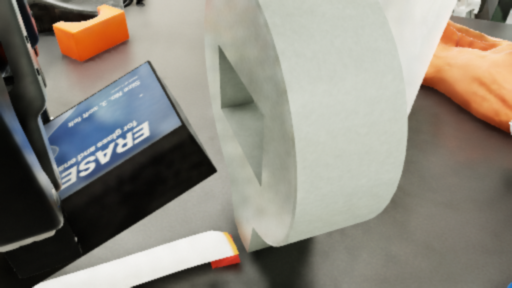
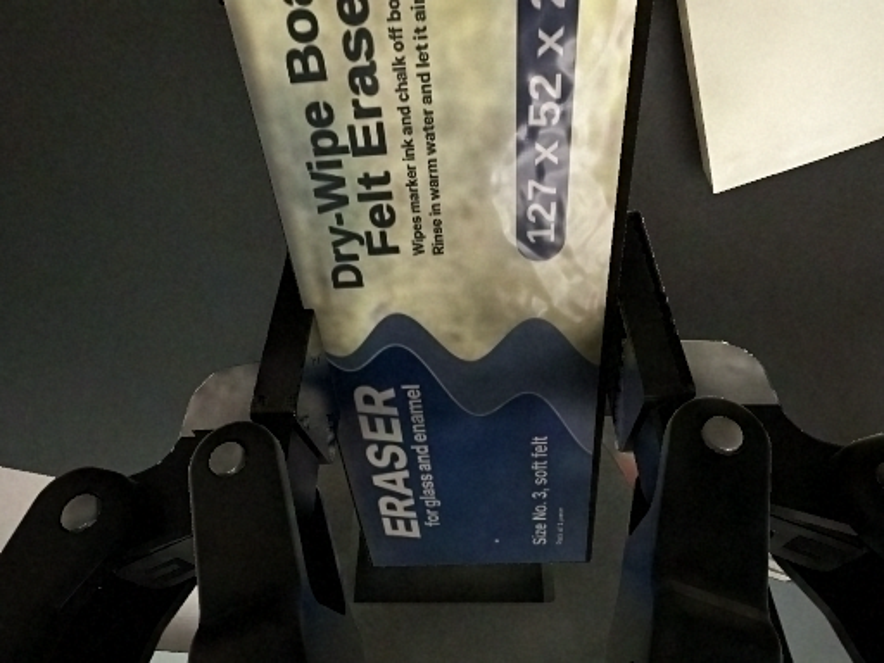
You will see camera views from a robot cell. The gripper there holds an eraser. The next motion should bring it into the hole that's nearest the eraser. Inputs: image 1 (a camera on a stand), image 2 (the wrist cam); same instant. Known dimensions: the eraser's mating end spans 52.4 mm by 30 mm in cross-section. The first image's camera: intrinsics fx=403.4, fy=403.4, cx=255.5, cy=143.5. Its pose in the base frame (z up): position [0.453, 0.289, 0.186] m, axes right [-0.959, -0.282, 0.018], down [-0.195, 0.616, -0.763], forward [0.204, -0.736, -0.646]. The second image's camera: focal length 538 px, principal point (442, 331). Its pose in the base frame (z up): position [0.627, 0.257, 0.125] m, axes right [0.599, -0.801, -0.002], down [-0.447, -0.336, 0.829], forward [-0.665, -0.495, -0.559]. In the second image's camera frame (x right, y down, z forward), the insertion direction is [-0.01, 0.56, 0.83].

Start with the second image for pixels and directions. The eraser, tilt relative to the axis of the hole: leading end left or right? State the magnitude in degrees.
right, 5°
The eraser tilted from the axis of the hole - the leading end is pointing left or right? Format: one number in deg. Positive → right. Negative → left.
5
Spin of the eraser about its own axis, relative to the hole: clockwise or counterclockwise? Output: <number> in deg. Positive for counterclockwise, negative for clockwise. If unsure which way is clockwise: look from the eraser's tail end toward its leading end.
-1
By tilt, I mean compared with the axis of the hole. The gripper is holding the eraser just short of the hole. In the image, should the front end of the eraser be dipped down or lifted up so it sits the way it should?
up
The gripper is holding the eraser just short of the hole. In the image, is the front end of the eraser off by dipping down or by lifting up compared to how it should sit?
down
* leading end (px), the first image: (182, 112)
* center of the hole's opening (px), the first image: (238, 111)
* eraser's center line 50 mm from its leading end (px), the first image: (77, 177)
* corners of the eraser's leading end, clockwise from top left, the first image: (148, 58), (179, 104), (218, 172), (185, 124)
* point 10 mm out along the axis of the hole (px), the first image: (215, 116)
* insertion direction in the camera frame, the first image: [0.94, -0.21, 0.27]
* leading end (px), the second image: (478, 513)
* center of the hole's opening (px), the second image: (450, 534)
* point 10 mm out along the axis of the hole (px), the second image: (451, 526)
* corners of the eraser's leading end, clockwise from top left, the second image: (385, 471), (572, 465), (594, 564), (370, 568)
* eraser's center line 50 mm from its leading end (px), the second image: (468, 356)
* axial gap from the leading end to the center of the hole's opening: 23 mm
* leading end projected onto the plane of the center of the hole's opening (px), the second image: (473, 534)
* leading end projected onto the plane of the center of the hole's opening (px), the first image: (233, 103)
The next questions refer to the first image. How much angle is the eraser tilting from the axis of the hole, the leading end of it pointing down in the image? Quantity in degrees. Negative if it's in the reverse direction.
-21
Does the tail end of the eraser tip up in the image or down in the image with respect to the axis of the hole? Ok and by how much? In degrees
down, 21°
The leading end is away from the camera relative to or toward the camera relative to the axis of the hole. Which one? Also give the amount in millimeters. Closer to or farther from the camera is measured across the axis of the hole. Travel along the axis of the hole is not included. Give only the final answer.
away, 5 mm
